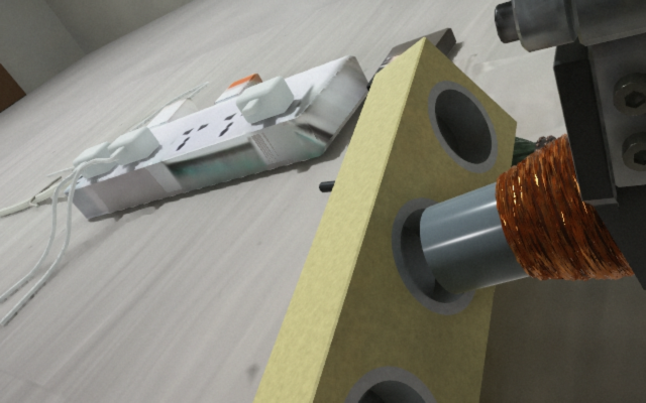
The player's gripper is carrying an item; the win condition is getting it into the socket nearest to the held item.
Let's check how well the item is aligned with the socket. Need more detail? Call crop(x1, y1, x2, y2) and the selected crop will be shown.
crop(310, 93, 620, 403)
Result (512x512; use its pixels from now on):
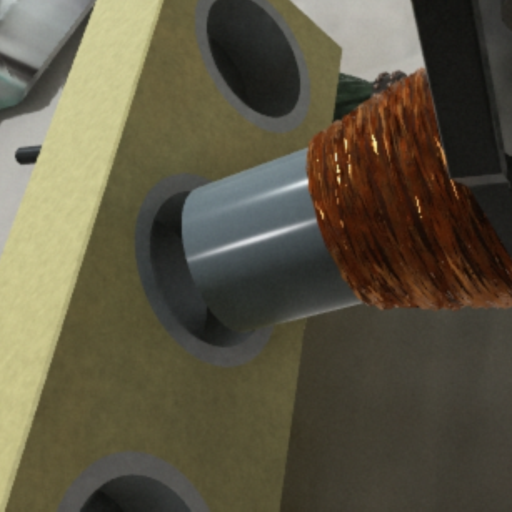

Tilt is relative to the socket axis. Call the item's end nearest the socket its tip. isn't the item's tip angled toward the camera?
yes

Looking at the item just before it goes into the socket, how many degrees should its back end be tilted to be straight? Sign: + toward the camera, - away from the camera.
+13°
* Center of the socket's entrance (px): [209, 267]
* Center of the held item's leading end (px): [223, 258]
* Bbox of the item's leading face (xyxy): [181, 187, 262, 332]
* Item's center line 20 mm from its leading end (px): [338, 223]
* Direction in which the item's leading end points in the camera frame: [-0.74, 0.32, 0.59]
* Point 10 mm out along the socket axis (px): [255, 250]
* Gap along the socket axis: 3.7 mm
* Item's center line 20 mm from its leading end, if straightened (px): [323, 222]
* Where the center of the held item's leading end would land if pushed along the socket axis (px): [207, 264]
